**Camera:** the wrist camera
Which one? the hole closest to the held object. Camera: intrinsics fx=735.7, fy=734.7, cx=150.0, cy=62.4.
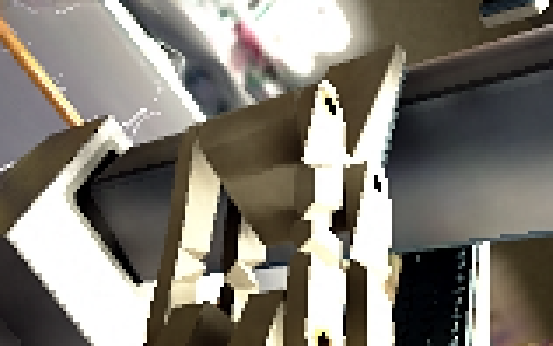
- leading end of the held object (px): (133, 214)
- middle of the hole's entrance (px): (125, 216)
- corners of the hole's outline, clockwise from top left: (113, 146), (174, 233), (139, 290), (70, 197)
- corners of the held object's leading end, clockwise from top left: (84, 187), (127, 148), (177, 238), (140, 283)
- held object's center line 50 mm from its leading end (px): (246, 191)
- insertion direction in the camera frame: [-0.71, 0.28, 0.65]
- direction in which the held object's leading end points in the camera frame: [-0.72, 0.28, 0.64]
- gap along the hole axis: 0.002 m
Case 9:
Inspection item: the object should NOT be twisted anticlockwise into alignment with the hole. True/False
False
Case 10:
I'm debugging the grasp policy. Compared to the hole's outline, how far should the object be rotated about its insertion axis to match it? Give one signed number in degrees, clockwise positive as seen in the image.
-7°
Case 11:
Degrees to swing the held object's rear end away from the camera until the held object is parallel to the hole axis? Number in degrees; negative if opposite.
-1
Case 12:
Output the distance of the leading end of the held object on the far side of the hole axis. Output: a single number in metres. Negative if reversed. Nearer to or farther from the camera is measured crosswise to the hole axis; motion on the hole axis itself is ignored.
0.002
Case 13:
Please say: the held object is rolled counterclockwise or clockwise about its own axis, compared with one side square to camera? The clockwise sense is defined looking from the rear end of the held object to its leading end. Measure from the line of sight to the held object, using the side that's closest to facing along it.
counterclockwise
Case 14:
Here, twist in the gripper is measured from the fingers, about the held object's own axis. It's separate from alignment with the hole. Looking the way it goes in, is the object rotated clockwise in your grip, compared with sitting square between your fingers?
Yes
